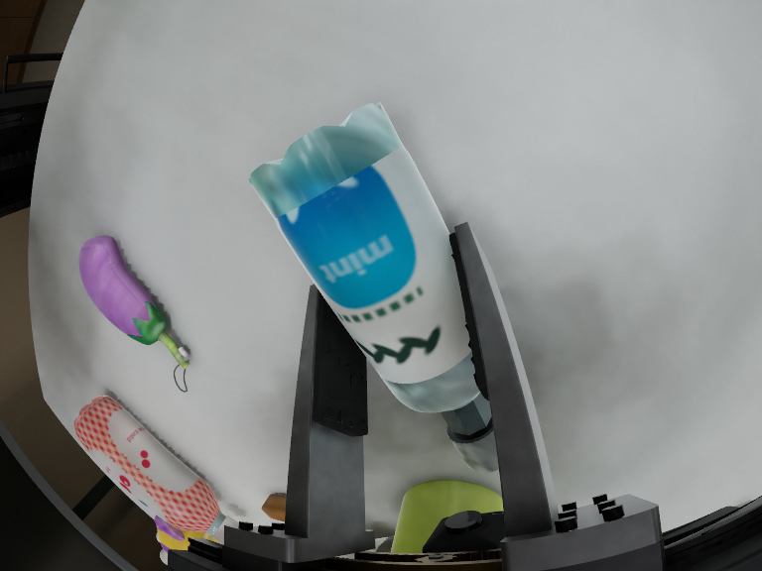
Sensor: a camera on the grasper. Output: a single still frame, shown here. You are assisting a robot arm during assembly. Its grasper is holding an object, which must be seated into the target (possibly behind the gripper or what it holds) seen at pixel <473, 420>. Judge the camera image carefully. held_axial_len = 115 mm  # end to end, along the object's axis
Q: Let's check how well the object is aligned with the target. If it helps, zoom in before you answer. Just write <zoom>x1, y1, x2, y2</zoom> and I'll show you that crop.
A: <zoom>380, 260, 580, 460</zoom>
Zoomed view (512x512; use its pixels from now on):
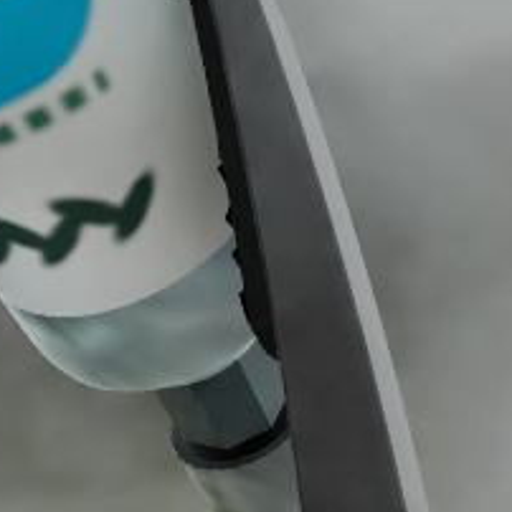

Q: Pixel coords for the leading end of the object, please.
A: x=231, y=398

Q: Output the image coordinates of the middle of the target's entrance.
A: x=240, y=411

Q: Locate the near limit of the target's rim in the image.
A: x=261, y=449

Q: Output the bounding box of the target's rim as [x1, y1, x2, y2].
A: [181, 364, 301, 461]

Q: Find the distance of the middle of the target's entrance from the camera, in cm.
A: 14.8 cm

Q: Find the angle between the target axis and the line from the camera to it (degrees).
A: 49 degrees

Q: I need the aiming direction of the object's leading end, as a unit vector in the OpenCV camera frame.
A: [0.47, 0.80, 0.38]

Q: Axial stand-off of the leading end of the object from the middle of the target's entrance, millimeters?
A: 4.6 mm

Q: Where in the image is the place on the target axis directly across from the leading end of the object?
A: x=229, y=392

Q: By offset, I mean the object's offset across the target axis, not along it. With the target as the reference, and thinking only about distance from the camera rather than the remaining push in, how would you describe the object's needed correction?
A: Further from the camera

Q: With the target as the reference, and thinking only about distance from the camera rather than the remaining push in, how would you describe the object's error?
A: Closer to the camera than the target

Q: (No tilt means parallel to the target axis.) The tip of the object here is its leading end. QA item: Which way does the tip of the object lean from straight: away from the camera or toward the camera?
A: The tip leans 8° away from the camera.
